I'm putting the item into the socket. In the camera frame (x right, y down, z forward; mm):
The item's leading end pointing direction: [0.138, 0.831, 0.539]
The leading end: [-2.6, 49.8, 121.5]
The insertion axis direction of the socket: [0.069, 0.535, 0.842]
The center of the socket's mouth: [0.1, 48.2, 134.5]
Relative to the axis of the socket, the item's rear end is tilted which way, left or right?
Left
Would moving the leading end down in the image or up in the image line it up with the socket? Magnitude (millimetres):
Up, 8.3 mm
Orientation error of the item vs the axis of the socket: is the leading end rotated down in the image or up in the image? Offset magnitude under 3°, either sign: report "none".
Down
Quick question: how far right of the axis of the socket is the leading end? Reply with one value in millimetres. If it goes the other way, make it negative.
-2.0
